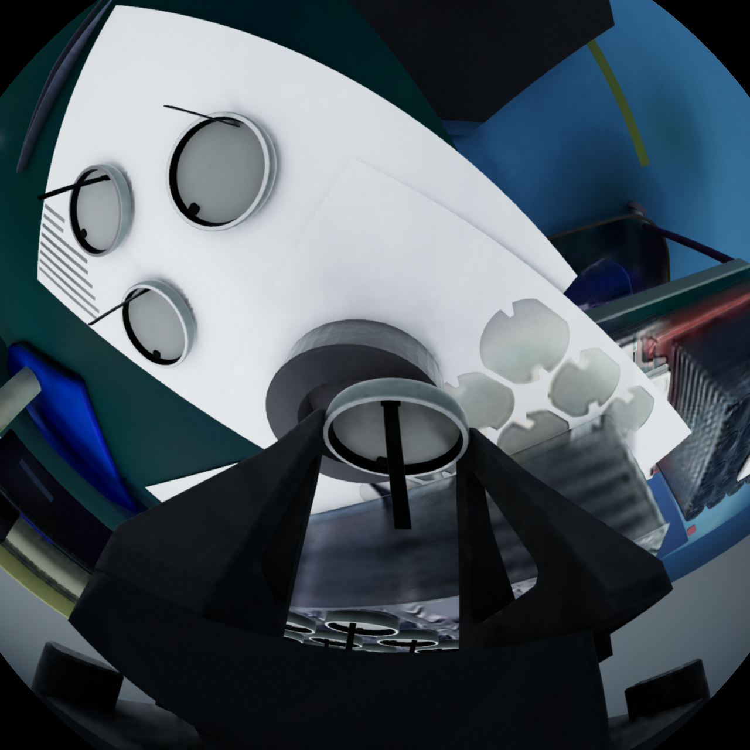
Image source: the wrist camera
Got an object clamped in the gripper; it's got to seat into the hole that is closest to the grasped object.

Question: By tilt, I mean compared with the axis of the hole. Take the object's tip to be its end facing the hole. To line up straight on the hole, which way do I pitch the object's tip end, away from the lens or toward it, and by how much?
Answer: Away from the lens, 11°
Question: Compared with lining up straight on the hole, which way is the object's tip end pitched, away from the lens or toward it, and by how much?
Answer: Toward the lens, 11°
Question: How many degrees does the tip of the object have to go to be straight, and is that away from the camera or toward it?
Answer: 11°, away from the camera
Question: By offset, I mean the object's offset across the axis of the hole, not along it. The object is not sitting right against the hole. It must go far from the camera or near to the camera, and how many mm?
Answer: Far from the camera, by 22.4 mm.
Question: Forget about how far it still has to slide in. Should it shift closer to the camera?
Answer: No
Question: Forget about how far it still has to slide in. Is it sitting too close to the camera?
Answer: Yes
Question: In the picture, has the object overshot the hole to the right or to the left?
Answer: It has overshot to the right.
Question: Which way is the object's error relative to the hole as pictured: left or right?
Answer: Right
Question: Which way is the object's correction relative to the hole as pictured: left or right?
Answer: Left
